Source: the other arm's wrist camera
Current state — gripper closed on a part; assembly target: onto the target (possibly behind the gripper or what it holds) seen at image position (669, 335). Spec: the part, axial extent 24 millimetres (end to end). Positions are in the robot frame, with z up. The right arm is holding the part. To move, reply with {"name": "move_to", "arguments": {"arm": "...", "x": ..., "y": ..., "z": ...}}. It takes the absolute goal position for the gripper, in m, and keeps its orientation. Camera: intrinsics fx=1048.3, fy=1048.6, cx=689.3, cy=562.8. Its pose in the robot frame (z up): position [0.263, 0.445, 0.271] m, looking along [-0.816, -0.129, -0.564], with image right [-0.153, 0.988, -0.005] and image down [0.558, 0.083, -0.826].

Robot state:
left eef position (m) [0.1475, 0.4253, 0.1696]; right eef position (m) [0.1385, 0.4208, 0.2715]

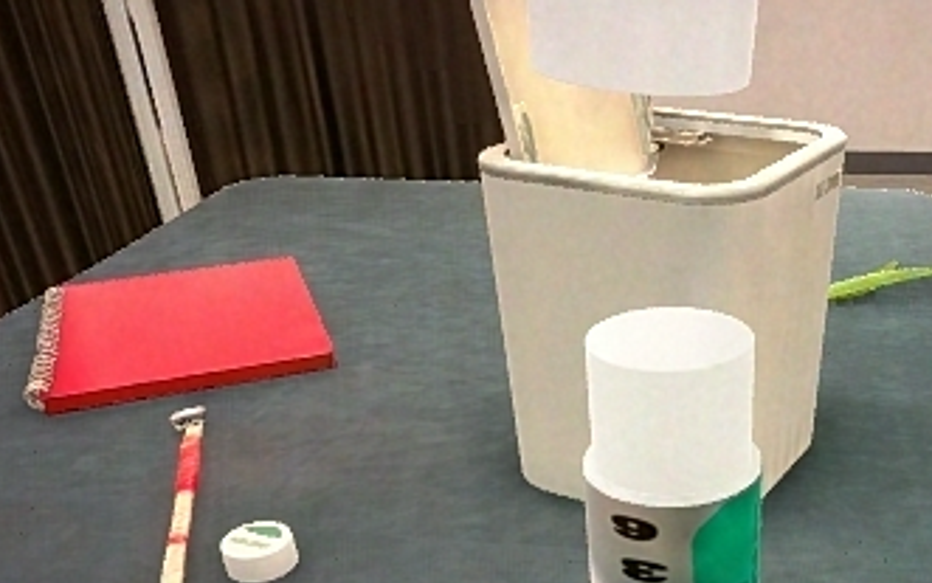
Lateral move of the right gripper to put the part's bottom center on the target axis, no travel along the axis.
{"name": "move_to", "arguments": {"arm": "right", "x": 0.1411, "y": 0.4240, "z": 0.2715}}

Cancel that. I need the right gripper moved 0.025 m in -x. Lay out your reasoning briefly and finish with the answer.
Now at [0.1385, 0.4208, 0.2715]
Move by [-0.0250, 0.0000, 0.0000]
x: 0.1385 - 0.0250 = 0.1135
y: 0.4208 + 0.0000 = 0.4208
z: 0.2715 + 0.0000 = 0.2715
So: {"name": "move_to", "arguments": {"arm": "right", "x": 0.1135, "y": 0.4208, "z": 0.2715}}
